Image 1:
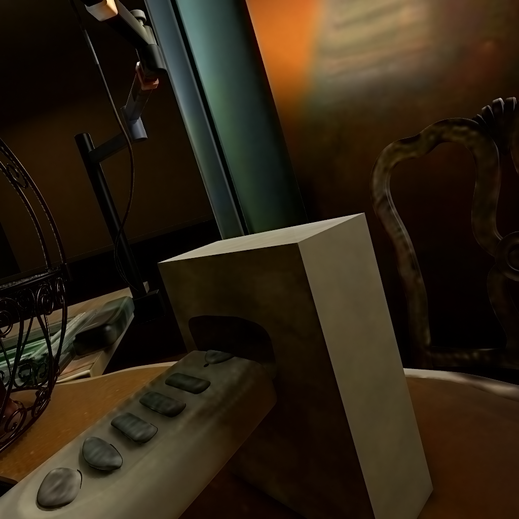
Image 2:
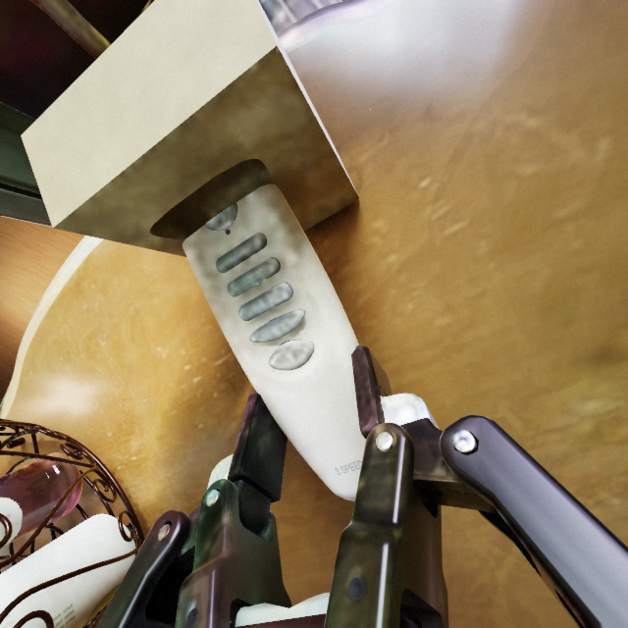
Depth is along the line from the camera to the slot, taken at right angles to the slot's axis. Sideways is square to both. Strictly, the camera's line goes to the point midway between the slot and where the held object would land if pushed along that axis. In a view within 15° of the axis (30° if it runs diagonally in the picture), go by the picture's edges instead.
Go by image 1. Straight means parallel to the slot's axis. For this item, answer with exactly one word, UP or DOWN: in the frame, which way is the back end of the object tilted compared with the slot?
DOWN

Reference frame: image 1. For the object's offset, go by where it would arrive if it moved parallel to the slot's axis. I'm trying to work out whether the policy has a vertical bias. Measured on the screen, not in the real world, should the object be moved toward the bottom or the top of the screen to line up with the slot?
Top
